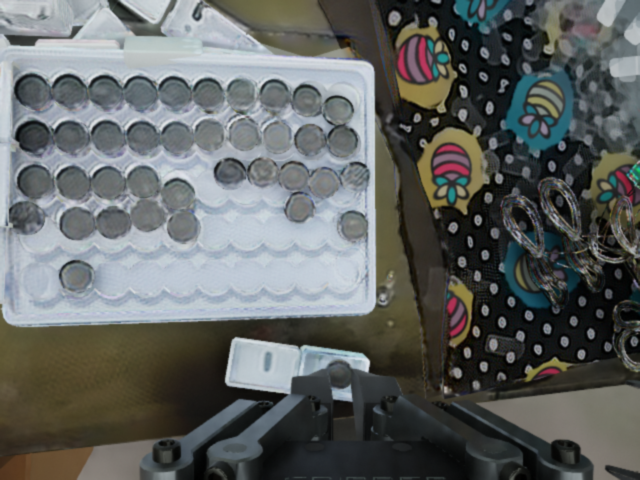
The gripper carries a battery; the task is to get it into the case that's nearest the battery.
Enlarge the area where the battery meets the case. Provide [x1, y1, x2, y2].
[260, 330, 390, 460]
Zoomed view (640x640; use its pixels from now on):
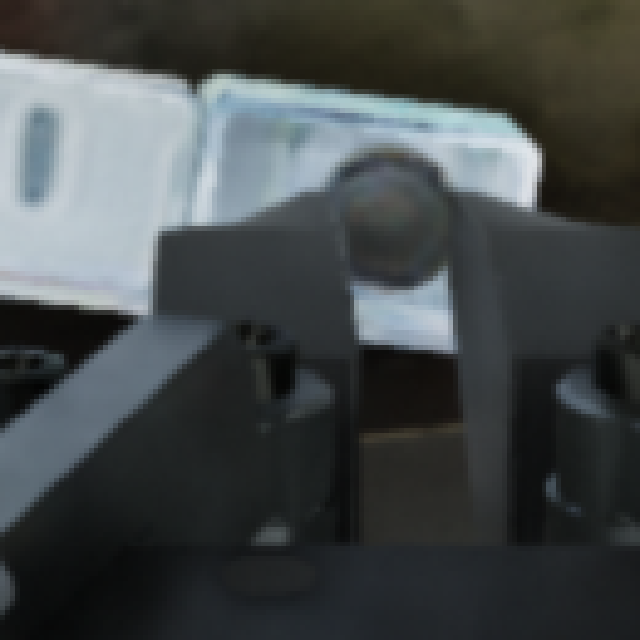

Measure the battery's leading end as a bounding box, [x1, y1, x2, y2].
[314, 140, 459, 281]

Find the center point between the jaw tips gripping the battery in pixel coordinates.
[385, 224]

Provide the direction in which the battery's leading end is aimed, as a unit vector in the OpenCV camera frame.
[-0.02, -0.09, 1.00]

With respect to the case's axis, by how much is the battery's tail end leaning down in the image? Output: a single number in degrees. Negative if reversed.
4

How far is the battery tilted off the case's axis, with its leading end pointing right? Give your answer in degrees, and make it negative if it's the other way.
8

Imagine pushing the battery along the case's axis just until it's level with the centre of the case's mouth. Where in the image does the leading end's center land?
[380, 202]

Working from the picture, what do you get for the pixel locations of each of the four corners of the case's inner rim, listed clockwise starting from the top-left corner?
[226, 110], [526, 152], [493, 342], [193, 303]

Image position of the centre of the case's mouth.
[361, 227]

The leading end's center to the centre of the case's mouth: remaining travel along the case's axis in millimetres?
2.9 mm

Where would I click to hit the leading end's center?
[387, 211]

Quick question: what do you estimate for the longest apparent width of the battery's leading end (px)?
145 px

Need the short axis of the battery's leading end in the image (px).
141 px

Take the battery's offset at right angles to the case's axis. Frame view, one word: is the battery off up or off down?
up
